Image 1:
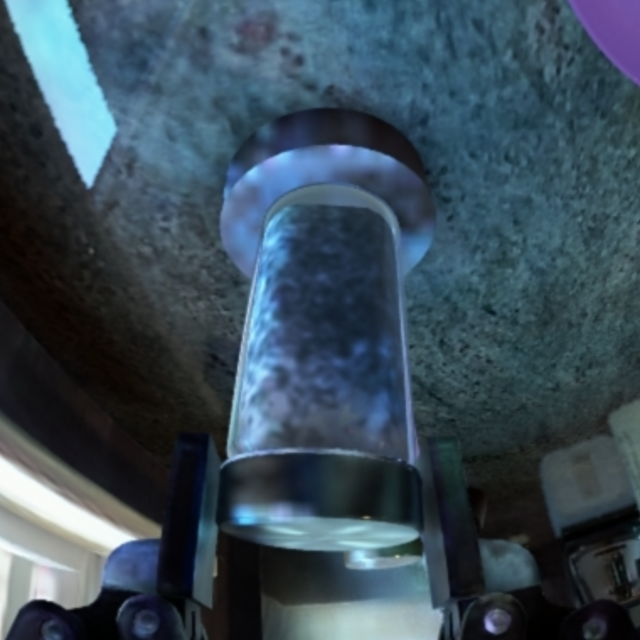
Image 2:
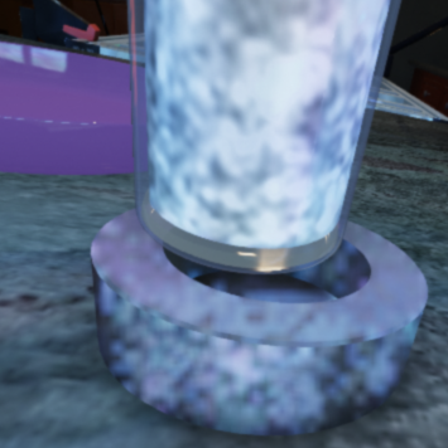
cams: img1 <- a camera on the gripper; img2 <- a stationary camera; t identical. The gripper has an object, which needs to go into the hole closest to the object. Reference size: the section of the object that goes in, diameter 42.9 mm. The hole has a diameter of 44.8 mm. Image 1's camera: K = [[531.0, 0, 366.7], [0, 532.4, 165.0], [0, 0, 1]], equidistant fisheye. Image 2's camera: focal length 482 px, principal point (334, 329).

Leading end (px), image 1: (330, 229)
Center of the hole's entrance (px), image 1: (328, 234)
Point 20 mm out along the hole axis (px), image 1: (331, 282)
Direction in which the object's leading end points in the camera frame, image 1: [-0.01, -0.64, 0.77]
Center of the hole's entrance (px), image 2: (271, 251)
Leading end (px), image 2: (243, 226)
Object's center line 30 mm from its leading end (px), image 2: (259, 74)
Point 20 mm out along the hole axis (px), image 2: (283, 158)
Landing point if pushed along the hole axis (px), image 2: (241, 244)
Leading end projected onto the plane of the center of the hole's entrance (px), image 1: (329, 219)
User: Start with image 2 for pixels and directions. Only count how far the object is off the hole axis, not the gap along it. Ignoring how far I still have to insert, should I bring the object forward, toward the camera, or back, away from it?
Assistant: I should bring it forward.
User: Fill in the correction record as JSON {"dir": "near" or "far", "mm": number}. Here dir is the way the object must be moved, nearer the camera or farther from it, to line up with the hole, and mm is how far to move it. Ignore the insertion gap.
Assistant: {"dir": "near", "mm": 1.7}
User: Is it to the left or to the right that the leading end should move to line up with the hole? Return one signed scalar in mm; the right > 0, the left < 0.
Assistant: 6.5
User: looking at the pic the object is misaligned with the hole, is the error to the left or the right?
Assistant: to the left
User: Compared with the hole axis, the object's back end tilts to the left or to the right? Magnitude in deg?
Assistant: Right, 1 deg
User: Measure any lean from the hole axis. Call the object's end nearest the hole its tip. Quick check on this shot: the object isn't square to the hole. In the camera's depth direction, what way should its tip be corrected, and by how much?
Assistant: Toward the camera, 5°
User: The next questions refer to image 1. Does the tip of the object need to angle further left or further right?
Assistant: Further left
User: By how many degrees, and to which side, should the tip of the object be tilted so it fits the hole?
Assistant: 5° to the left
